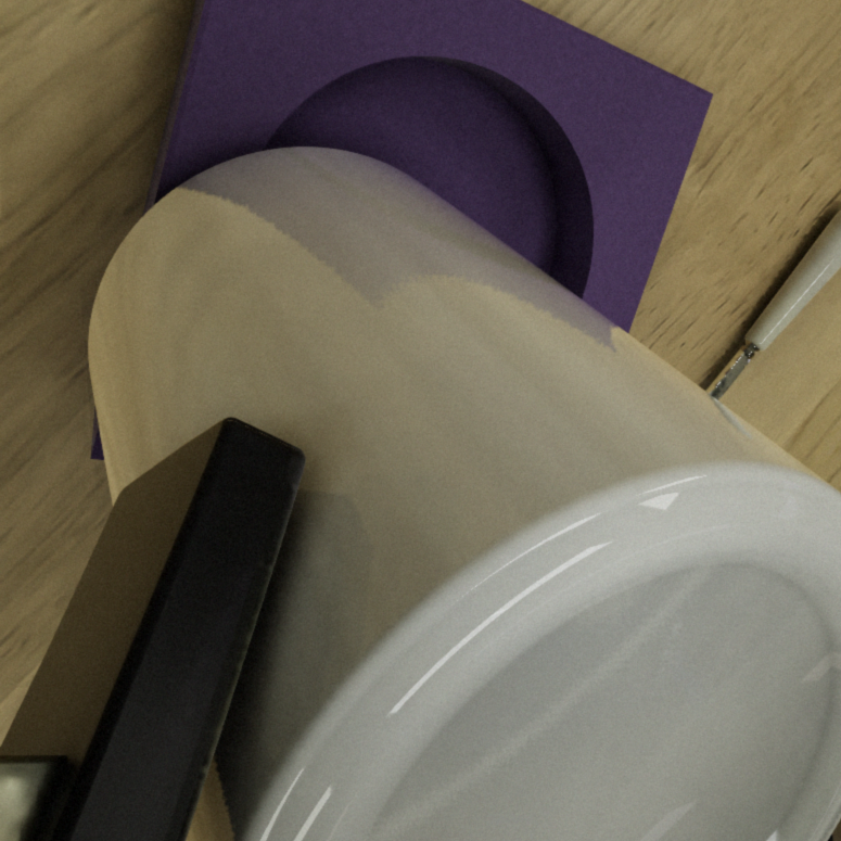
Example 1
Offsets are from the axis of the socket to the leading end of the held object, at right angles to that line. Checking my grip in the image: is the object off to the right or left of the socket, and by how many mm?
Left, 29.6 mm
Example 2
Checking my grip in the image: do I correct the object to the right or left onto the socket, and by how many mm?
Right, 29.6 mm
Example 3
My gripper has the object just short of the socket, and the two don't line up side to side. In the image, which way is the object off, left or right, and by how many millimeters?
Left, 29.6 mm
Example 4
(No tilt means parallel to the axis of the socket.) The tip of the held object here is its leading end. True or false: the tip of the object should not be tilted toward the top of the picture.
True
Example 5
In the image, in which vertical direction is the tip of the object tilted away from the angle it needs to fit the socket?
Up
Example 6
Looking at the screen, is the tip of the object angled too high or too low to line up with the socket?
Too high
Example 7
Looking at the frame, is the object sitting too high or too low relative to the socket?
Too low
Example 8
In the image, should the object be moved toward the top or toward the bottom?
Top
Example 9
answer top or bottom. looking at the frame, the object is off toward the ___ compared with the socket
bottom
